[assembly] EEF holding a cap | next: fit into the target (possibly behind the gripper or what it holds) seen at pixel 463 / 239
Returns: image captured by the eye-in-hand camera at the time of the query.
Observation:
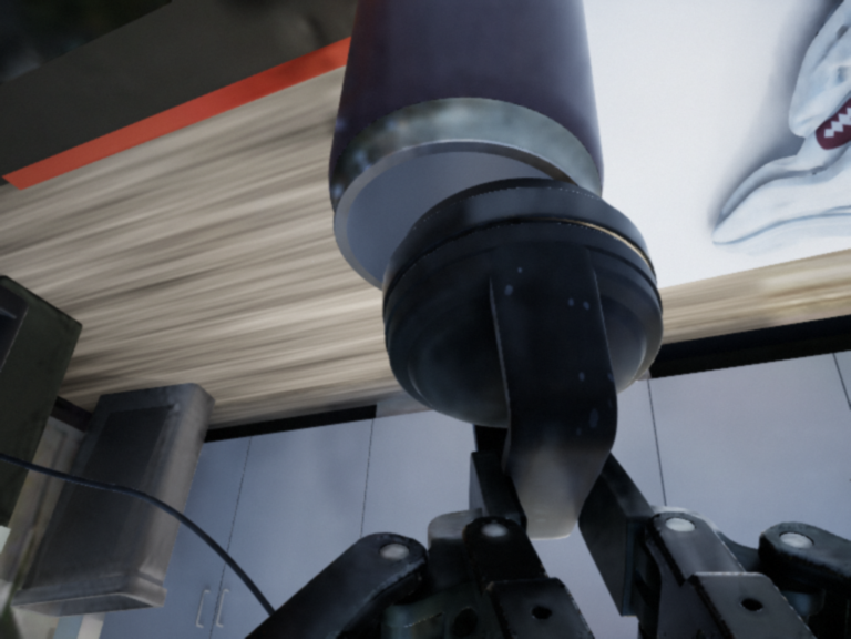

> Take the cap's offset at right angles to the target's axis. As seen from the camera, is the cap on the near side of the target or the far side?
far
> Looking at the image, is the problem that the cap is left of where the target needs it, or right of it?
It's right of it.
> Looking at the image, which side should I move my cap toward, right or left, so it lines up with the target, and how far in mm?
Left, 14.5 mm
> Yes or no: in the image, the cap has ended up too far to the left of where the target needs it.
No
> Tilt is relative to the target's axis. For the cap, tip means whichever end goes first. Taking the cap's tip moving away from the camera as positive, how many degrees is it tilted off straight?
5°
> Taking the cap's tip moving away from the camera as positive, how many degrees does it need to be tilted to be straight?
-5°
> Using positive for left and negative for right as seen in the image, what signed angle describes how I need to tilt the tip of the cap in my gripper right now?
-5°
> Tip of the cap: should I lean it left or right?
Right.
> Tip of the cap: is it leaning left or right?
Left.
